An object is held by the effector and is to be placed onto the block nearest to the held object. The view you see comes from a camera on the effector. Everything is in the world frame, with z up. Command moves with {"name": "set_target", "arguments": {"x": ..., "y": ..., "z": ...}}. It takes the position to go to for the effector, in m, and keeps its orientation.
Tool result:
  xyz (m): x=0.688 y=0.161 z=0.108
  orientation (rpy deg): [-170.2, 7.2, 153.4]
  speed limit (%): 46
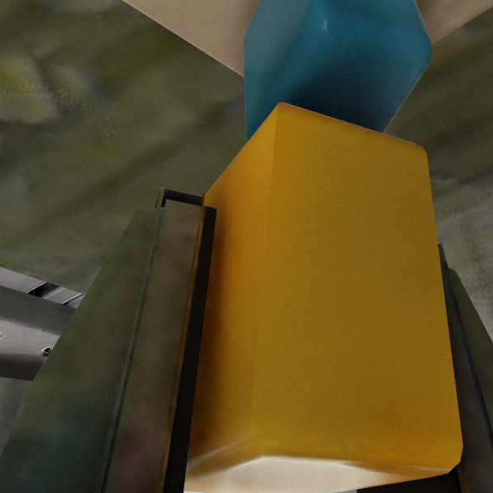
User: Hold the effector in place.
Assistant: {"name": "set_target", "arguments": {"x": 0.688, "y": 0.161, "z": 0.108}}
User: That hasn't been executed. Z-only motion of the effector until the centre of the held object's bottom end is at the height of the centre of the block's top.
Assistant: {"name": "set_target", "arguments": {"x": 0.688, "y": 0.161, "z": 0.097}}
